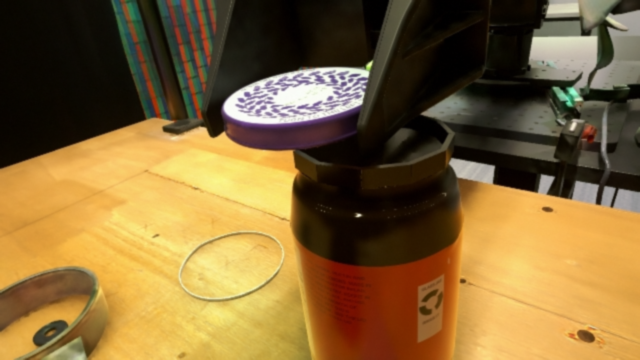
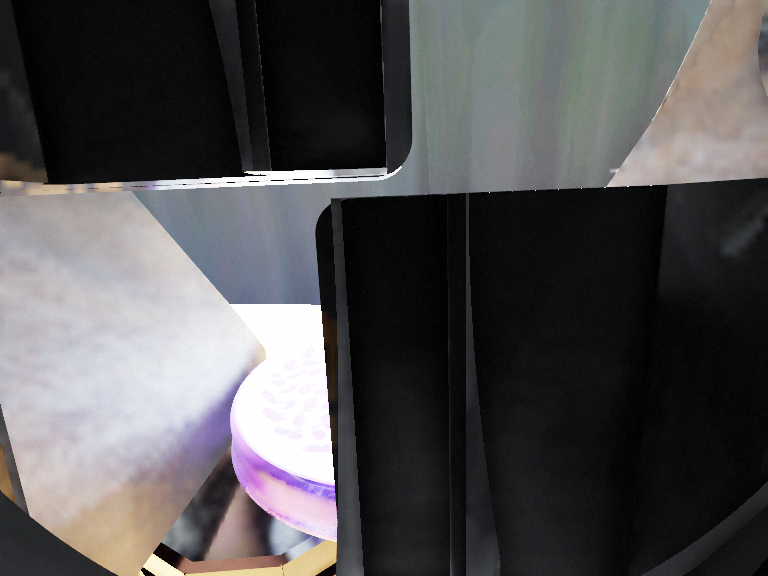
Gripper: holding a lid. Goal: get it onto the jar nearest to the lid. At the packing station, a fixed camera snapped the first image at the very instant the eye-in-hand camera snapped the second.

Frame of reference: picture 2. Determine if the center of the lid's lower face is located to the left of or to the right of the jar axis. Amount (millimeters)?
Right, 27.0 mm
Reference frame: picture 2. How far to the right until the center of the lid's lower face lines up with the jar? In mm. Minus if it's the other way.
-27.0
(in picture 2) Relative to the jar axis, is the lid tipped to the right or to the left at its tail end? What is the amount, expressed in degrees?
Right, 1°
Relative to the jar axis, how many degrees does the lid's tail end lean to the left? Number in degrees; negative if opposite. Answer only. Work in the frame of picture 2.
-1
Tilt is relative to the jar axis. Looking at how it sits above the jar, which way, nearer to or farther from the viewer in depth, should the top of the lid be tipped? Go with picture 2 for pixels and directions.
Toward the viewer
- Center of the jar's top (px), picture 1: [370, 134]
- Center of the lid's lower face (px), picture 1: [306, 113]
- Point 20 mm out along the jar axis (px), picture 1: [367, 81]
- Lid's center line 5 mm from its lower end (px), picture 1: [304, 101]
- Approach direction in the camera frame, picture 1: [0.10, 0.89, 0.45]
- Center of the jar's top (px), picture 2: [270, 441]
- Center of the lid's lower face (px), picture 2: [388, 414]
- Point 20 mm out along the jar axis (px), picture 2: [257, 367]
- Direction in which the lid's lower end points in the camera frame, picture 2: [0.04, 0.96, 0.29]
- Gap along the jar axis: 6.5 mm
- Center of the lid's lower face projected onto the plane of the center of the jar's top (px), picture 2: [389, 437]
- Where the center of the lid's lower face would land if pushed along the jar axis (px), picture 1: [308, 128]
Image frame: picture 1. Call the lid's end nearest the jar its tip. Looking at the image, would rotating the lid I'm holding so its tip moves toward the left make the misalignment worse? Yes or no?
No
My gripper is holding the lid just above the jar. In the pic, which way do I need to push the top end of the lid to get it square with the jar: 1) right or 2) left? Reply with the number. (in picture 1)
1
